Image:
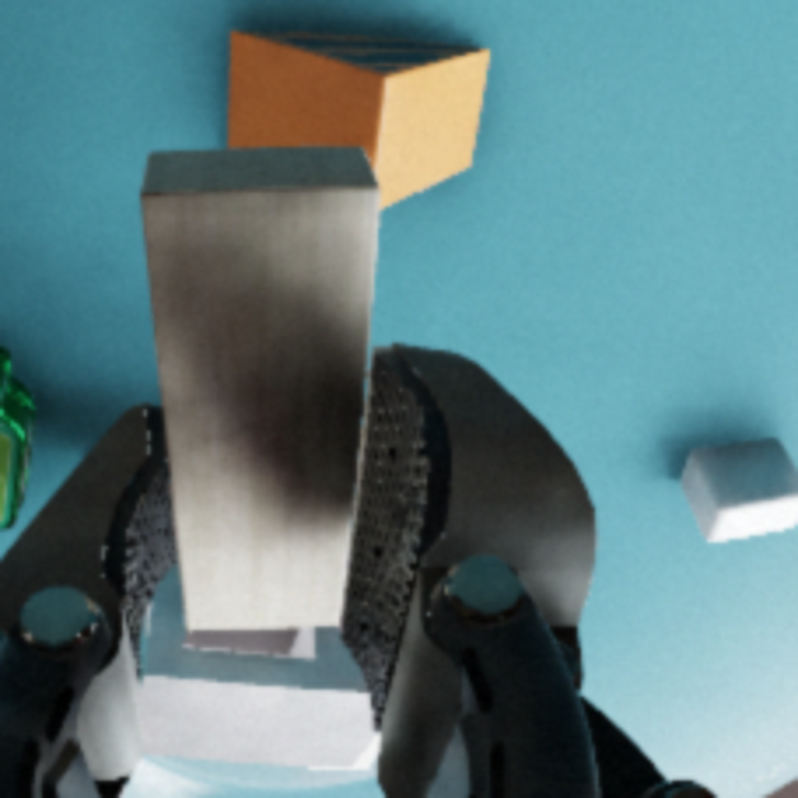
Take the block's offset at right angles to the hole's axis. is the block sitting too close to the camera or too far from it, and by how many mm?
too close to the camera, 11.3 mm
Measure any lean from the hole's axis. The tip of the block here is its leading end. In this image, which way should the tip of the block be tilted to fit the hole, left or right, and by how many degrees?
Left, 11.7 degrees
